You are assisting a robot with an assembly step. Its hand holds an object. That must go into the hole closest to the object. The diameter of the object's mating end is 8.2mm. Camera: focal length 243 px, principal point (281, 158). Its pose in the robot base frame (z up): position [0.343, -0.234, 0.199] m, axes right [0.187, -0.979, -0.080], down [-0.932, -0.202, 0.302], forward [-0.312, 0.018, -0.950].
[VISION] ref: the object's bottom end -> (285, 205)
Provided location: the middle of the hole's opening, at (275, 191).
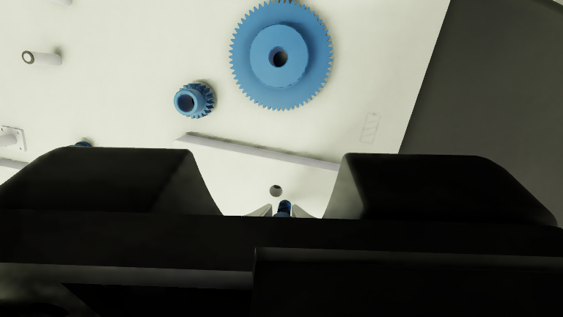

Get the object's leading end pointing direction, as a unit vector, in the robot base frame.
[-0.01, -0.02, -1.00]
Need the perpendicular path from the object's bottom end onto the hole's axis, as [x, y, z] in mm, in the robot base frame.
[4.3, 7.9, 0.0]
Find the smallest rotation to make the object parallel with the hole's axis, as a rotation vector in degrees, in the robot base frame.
[1, 0, 0]
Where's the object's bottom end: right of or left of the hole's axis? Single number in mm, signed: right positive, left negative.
8
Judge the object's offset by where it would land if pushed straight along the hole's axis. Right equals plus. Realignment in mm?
-8 mm
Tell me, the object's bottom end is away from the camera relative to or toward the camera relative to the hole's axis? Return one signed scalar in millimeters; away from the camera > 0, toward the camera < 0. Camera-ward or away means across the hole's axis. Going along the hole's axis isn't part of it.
4
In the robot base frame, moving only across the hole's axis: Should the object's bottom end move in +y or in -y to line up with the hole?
+y
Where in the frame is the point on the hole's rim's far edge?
(274, 196)
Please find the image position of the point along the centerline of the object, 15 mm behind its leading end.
(283, 216)
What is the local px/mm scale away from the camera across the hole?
1.3
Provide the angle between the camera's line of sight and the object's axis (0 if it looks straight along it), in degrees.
28 deg
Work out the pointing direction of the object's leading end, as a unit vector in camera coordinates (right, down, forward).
[0.10, -0.29, 0.95]
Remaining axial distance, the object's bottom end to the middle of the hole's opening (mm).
9 mm
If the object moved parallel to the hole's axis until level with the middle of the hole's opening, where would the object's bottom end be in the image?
(285, 198)
